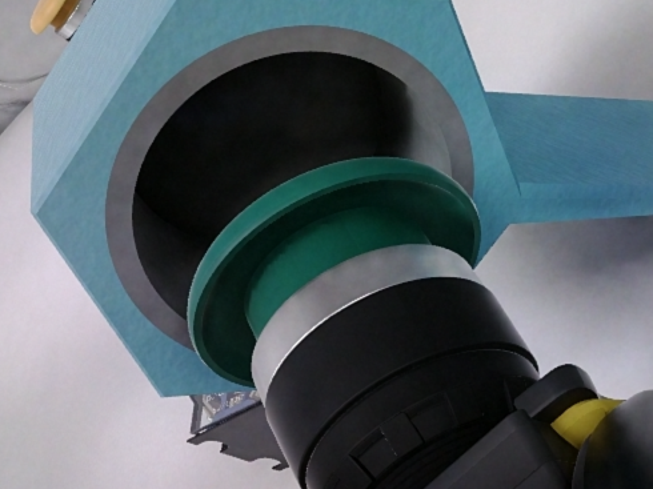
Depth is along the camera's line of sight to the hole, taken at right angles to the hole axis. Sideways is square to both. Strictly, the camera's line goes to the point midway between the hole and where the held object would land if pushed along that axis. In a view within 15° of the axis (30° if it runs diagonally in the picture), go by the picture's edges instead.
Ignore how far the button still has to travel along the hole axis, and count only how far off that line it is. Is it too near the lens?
No
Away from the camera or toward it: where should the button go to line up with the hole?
Toward it
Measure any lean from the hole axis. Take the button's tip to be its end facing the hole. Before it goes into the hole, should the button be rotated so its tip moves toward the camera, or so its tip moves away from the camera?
It should be rotated so its tip moves away from the camera.
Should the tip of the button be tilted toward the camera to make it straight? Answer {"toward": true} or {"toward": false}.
{"toward": false}
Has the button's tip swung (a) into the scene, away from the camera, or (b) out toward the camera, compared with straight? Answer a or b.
b
